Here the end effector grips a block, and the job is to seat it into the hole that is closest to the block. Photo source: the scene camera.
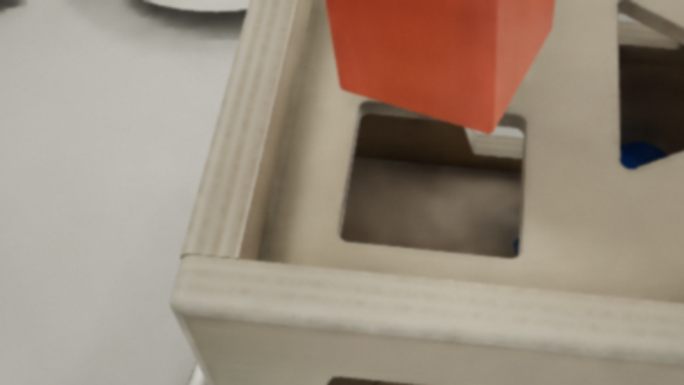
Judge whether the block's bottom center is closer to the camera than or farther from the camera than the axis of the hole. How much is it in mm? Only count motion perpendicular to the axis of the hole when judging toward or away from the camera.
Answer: farther, 7.4 mm

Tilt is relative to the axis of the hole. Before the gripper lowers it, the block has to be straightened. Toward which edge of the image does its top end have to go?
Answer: Right

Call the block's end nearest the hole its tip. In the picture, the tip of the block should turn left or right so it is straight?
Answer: left

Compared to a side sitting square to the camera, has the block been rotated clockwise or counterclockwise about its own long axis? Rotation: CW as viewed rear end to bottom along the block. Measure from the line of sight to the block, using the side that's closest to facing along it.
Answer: clockwise

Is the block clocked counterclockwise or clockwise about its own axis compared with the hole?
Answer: clockwise

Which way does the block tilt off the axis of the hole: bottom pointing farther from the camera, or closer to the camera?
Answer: closer
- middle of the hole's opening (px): (436, 175)
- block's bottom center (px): (448, 59)
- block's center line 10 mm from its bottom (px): (446, 15)
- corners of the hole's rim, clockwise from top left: (360, 100), (527, 115), (521, 259), (336, 240)
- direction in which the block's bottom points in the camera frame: [0.06, 0.56, 0.83]
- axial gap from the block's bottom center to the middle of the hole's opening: 24.6 mm
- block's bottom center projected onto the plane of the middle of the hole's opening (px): (440, 145)
